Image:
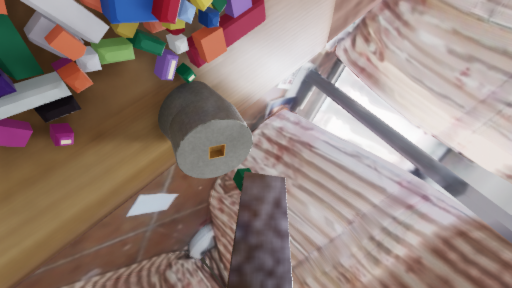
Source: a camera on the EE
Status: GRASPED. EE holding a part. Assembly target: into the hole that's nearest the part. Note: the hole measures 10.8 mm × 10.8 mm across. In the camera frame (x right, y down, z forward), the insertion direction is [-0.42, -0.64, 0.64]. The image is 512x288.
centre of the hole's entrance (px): (217, 151)
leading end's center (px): (241, 173)
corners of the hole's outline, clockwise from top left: (209, 147), (224, 144), (224, 155), (209, 158)
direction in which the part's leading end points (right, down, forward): [-0.47, -0.61, 0.64]
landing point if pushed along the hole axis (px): (222, 136)

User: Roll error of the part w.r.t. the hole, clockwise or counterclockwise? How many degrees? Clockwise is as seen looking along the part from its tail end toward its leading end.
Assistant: Hard to tell from this view: somewhere between 31 degrees clockwise and 0 degrees. A closer look or another angle would help.

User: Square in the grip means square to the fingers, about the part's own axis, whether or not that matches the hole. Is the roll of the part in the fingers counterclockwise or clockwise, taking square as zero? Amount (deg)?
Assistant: Hard to tell from this view: probably between 42 degrees clockwise and 11 degrees clockwise. A closer look or another angle would help.

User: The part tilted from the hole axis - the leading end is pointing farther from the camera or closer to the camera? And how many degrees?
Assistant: Hard to tell from this view: somewhere between 7 degrees closer and 21 degrees farther. I'd look again from closer, or from another side.

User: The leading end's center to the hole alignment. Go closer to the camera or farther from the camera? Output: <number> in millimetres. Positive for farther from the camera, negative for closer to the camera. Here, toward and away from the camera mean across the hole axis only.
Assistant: 11

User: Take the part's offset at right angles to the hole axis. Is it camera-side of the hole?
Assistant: Yes.

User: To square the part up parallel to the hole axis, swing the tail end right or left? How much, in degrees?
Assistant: Hard to tell from this view: probably between 13 degrees left and 15 degrees right. I'd look again from closer, or from another side.
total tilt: 4 degrees
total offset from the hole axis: 13 mm
